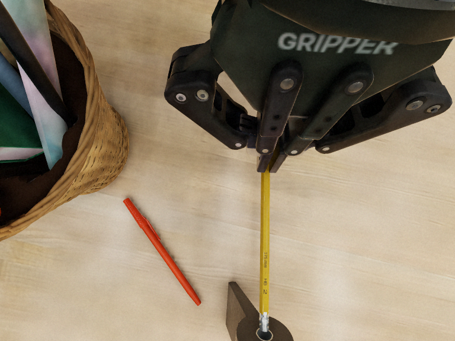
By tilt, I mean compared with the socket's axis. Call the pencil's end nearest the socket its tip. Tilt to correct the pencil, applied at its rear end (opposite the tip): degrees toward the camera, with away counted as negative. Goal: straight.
4°
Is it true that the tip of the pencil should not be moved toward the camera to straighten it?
Yes
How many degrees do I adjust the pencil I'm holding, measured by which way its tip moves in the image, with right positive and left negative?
-3°
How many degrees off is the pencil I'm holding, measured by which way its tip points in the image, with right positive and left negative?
3°
